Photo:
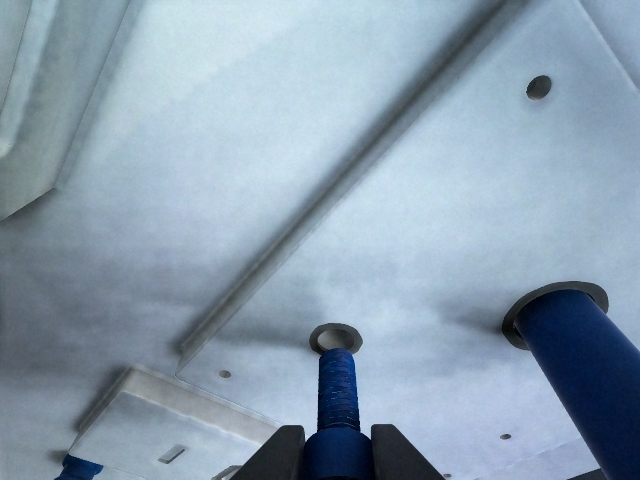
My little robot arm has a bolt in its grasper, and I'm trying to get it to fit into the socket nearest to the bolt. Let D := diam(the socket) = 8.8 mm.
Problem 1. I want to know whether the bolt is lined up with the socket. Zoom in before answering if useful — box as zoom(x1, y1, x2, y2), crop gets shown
zoom(260, 260, 480, 480)
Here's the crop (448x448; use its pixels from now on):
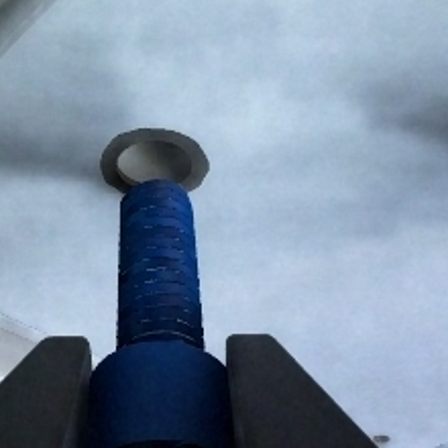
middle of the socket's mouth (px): (154, 166)
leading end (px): (156, 207)
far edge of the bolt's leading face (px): (157, 233)
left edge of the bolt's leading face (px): (119, 207)
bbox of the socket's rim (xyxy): [117, 140, 192, 190]
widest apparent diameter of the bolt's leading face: 73 px
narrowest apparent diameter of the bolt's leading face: 54 px
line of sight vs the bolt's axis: 46 deg
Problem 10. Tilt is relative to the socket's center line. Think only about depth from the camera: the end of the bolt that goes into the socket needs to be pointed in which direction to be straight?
Toward the camera
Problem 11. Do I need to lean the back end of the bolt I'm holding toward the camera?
No.
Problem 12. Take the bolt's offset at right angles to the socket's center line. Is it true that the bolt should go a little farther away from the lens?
No
